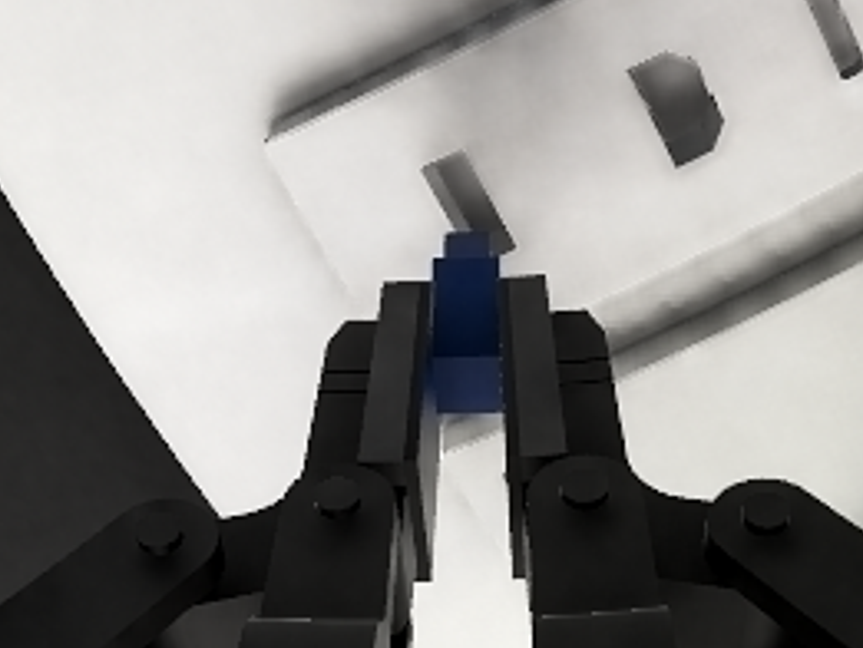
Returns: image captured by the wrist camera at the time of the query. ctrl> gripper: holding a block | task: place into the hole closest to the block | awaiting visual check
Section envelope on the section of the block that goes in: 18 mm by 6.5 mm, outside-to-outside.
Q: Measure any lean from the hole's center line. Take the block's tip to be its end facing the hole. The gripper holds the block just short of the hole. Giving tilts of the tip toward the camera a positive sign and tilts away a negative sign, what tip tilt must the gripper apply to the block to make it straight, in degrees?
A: -5°
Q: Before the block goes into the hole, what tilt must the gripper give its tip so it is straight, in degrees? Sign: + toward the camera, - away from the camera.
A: -5°
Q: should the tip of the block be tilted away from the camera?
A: yes
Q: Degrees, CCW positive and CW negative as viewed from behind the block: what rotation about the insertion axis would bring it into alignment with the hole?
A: 25°
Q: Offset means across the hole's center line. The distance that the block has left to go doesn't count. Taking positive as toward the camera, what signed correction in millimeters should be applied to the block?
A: +6.0 mm
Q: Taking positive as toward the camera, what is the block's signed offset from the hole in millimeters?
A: -6.0 mm
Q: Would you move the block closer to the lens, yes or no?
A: Yes
